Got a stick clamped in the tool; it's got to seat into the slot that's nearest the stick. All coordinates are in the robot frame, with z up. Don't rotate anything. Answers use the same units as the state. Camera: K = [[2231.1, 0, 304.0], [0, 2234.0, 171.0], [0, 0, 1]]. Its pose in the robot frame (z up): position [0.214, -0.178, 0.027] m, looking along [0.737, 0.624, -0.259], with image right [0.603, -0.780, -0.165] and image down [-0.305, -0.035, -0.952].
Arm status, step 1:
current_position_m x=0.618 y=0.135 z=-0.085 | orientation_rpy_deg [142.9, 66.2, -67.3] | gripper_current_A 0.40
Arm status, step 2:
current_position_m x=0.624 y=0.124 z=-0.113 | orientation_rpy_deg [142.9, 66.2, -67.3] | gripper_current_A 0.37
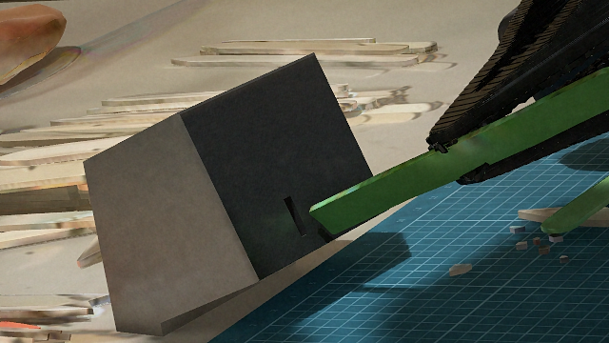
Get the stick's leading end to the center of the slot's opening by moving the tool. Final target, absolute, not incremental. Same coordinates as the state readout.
x=0.618 y=0.127 z=-0.110
